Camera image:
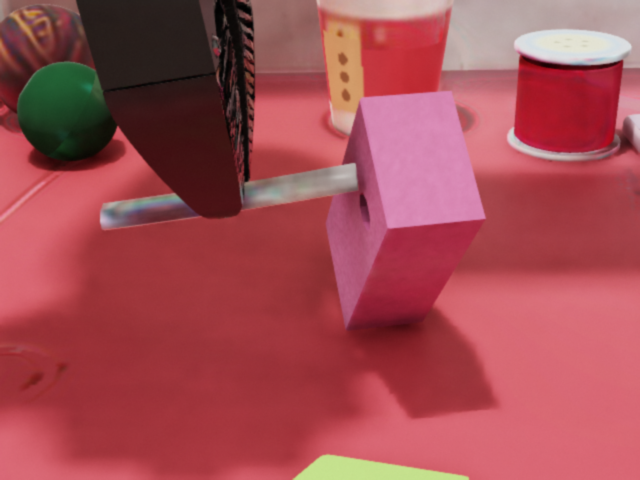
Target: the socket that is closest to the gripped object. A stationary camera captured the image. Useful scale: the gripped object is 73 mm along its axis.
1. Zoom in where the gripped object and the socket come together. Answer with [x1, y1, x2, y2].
[250, 80, 410, 240]
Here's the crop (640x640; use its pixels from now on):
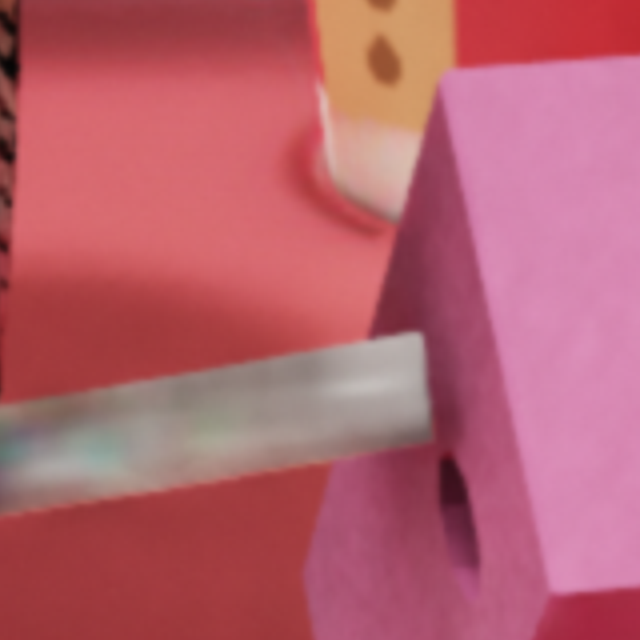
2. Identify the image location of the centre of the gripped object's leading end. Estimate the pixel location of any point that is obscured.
(428, 386)
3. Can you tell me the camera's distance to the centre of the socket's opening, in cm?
25.6 cm
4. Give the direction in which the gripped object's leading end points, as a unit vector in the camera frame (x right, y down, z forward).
[0.98, -0.15, -0.14]
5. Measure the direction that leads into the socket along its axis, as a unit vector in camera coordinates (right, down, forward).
[0.98, -0.10, 0.18]
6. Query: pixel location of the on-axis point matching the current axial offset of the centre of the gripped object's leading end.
(437, 528)
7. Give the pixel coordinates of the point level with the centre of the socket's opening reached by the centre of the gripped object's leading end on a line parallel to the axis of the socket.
(450, 384)
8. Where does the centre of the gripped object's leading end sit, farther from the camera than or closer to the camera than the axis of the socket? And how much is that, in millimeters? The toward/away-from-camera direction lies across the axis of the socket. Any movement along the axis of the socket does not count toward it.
Closer, 1 mm
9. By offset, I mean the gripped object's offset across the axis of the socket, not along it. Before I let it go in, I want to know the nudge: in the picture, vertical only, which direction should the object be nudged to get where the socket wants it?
Down
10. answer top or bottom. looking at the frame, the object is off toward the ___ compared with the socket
top
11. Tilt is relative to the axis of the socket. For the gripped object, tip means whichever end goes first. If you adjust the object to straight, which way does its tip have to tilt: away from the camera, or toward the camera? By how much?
Away from the camera, 18 degrees
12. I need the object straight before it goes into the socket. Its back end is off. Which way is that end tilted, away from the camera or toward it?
Away from the camera.
